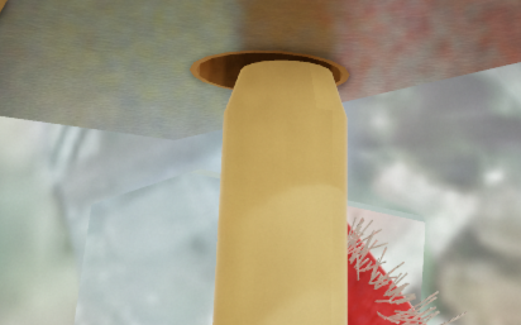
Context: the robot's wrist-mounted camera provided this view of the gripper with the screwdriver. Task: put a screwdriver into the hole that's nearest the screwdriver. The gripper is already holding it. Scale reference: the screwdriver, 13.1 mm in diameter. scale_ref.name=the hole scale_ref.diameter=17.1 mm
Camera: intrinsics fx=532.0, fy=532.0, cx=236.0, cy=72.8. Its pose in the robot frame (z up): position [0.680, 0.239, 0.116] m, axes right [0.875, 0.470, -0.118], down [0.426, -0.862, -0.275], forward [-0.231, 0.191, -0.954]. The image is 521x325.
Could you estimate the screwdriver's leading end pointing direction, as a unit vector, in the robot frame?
[-0.43, 0.90, 0.01]
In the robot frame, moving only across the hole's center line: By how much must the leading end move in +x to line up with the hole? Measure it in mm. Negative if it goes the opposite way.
-2
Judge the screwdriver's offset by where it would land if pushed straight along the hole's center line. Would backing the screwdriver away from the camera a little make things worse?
No
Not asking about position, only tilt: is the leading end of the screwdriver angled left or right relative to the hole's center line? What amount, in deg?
0 deg
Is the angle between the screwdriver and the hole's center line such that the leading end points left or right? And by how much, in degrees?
0 deg
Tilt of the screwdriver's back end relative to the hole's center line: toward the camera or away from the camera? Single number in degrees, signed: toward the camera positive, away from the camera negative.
-1
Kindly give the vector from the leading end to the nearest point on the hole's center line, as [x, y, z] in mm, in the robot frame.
[-2.0, -0.9, -4.3]
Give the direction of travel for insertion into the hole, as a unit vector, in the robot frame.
[-0.43, 0.90, 0.00]
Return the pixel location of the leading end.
(286, 73)
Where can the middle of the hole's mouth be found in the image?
(268, 75)
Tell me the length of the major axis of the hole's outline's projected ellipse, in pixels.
144
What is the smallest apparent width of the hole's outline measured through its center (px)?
39
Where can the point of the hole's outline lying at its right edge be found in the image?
(342, 77)
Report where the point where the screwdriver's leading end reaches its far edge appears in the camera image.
(284, 85)
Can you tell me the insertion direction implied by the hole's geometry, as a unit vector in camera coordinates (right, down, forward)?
[0.05, -0.96, 0.27]
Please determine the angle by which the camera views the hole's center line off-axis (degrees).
74
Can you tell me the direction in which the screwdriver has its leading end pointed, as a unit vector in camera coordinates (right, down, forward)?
[0.05, -0.96, 0.26]
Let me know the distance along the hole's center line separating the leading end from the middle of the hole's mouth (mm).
1
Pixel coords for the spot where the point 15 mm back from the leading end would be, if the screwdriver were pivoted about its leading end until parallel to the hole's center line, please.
(282, 213)
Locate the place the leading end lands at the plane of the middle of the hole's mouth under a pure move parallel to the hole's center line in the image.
(286, 65)
